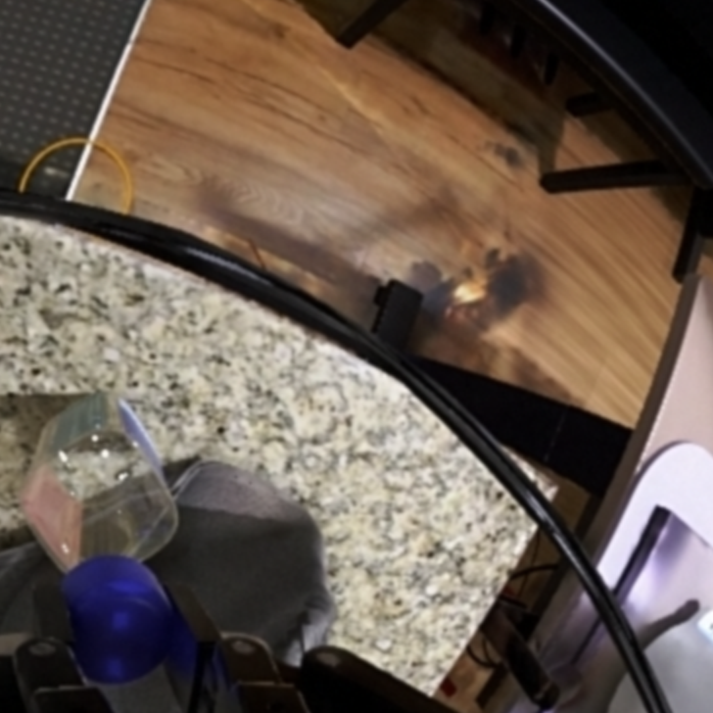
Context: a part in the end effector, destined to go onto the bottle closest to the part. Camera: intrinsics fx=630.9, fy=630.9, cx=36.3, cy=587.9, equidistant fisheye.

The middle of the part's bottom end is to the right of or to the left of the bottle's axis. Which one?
right

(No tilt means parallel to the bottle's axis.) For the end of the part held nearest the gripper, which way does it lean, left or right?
right

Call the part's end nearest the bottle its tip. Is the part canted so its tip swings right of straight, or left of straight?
Left

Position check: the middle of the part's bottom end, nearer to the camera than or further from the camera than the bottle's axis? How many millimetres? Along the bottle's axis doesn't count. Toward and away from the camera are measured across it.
nearer, 10.2 mm

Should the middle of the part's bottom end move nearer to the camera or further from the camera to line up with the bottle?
further

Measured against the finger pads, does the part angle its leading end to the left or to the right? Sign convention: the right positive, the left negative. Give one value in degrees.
-1.6

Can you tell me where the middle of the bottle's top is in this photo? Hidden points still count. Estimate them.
(98, 552)

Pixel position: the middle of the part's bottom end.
(107, 606)

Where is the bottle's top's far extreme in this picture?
(98, 583)

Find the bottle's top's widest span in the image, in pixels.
68 px

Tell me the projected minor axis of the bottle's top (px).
62 px

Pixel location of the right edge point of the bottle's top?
(133, 552)

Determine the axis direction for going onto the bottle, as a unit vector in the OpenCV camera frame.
[0.10, -0.45, 0.89]

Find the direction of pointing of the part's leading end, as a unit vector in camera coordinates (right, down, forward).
[-0.07, -0.42, 0.91]

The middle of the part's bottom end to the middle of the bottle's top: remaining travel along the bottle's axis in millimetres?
61.7 mm

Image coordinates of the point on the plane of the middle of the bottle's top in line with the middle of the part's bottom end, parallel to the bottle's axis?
(106, 526)

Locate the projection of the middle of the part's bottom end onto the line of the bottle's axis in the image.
(96, 637)

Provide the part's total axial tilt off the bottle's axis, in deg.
9.5°
